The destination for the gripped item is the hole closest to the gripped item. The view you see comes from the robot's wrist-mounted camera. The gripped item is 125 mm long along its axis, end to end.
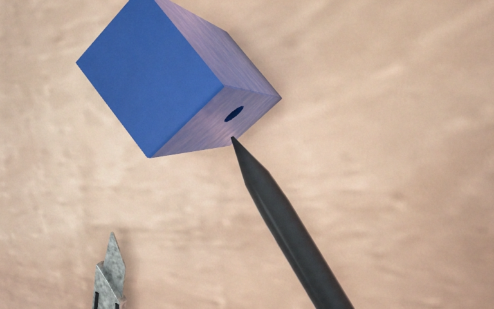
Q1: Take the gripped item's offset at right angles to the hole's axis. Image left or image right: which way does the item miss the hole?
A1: Image left

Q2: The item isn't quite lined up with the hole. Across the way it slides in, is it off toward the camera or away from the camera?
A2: toward

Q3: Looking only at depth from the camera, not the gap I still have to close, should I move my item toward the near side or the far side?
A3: Toward the far side.

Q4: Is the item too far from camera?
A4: No

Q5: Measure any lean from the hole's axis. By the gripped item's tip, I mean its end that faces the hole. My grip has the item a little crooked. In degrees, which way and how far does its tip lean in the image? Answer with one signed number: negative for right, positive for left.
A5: -7°

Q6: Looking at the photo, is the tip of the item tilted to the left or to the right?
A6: To the right.

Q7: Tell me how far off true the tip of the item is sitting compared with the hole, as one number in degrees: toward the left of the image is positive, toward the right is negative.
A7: -7°
